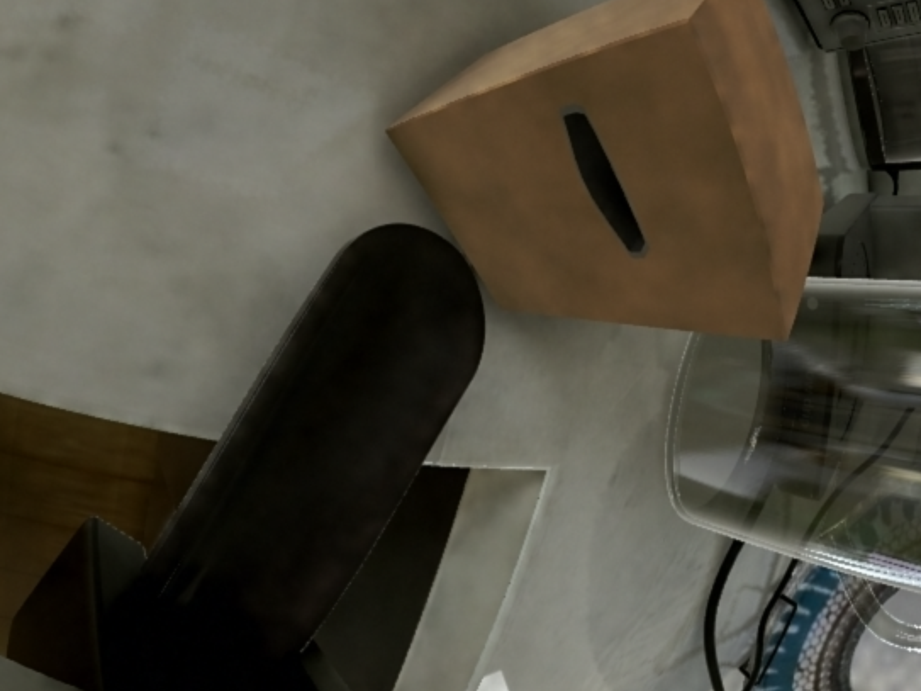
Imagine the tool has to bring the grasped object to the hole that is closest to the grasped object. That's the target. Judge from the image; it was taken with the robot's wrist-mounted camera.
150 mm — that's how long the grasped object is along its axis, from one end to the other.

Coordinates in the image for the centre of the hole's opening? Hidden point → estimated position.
(603, 187)
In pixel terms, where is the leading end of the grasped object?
(451, 250)
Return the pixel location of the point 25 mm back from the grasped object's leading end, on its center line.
(351, 415)
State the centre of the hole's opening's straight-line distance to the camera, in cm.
8.4 cm
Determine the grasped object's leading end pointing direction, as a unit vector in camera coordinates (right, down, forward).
[0.51, -0.77, 0.37]
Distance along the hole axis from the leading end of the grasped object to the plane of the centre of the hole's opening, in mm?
26.6 mm
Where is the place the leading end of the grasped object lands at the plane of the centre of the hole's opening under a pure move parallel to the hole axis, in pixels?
(552, 144)
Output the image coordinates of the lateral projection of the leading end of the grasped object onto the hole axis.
(511, 302)
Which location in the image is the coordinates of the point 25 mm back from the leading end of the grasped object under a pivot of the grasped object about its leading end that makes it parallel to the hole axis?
(315, 386)
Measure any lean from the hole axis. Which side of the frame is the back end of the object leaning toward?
Right
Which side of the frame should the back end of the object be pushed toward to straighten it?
Left
